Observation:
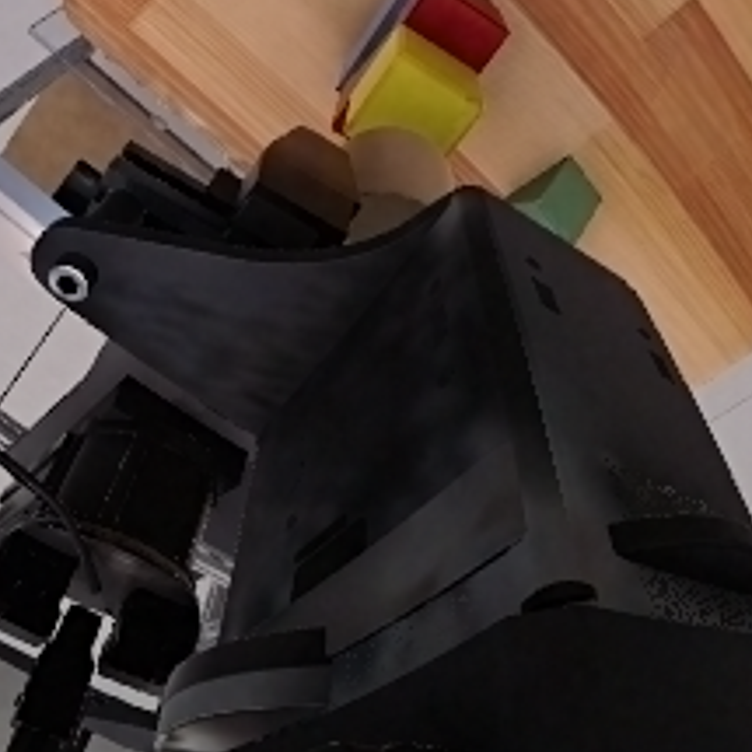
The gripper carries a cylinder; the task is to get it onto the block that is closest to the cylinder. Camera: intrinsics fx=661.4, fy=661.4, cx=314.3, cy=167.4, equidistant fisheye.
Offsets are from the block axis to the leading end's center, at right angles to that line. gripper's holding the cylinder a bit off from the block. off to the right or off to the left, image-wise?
to the left
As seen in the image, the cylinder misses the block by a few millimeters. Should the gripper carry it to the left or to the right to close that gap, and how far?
To the right, 5.2 mm
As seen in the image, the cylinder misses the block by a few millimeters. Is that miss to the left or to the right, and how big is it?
To the left, 5.2 mm
